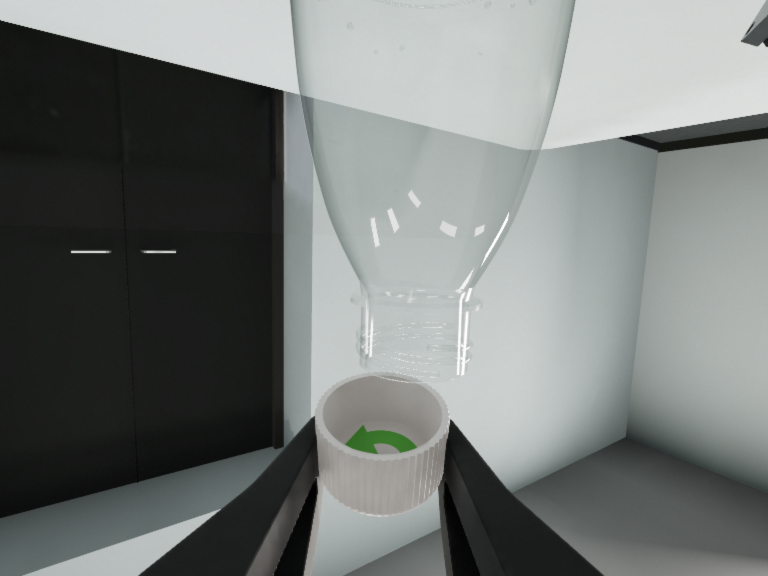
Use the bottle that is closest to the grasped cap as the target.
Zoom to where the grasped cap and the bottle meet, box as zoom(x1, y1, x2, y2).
zoom(240, 260, 540, 560)
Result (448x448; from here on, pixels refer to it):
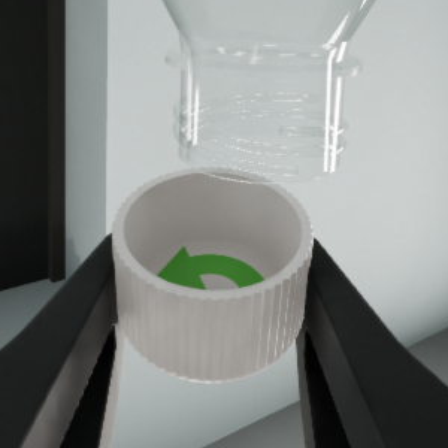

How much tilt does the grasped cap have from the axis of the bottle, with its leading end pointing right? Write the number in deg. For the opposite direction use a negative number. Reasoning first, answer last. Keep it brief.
Leading end at [212, 223]
10 mm back along its center line: [211, 273]
If it were straight, that would be at [210, 282]
The difference has a component of 0.4 px left
At about 6.17 px/mm, that's 0.4 / 6.17 = 0.1 mm
Its rear end leans asin(0.1 / 10) = 1° that way, so its leading end points right
Answer: 1

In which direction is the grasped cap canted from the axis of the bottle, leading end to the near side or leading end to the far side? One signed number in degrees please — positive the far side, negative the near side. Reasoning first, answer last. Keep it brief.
Leading end at [212, 223]
10 mm back along its center line: [211, 273]
If it were straight, that would be at [210, 282]
The difference has a component of 8.0 px to the far side
At about 3.19 px/mm, that's 8.0 / 3.19 = 2.5 mm
Its rear end leans asin(2.5 / 10) = 14° that way, so its leading end points to the near side
Answer: -14

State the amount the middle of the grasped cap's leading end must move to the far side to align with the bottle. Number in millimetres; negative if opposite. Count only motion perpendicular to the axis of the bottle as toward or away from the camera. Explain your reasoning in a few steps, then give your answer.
Leading end at [212, 223], bottle at [258, 156]
Gap along the axis ≈ 8.4 mm
Pushed straight on, it lands at [214, 172]
Its miss has a component of 17.8 px to the near side
Scale that way ≈ 2.01 px/mm
Offset = 17.8 / 2.01 = 8.9 mm
Answer: 8.9
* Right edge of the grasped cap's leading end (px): [313, 229]
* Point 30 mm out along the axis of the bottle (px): [251, 320]
